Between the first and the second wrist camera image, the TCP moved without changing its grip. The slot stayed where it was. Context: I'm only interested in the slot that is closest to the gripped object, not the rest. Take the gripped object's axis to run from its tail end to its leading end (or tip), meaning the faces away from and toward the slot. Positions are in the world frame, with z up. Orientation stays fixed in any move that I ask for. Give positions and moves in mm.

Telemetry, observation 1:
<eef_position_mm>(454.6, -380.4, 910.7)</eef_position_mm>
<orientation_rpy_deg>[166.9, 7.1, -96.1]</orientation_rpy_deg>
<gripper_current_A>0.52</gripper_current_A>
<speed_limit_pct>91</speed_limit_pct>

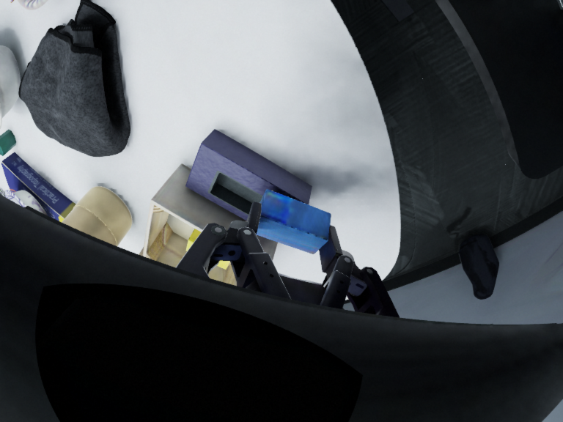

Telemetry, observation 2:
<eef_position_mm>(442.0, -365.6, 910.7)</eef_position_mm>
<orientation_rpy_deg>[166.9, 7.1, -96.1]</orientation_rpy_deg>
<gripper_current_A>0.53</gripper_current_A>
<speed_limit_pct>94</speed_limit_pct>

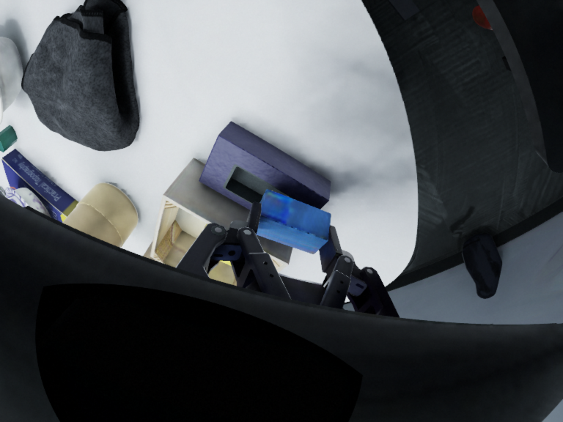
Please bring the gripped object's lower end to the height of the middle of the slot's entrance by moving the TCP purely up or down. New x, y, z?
(442.0, -365.6, 902.7)
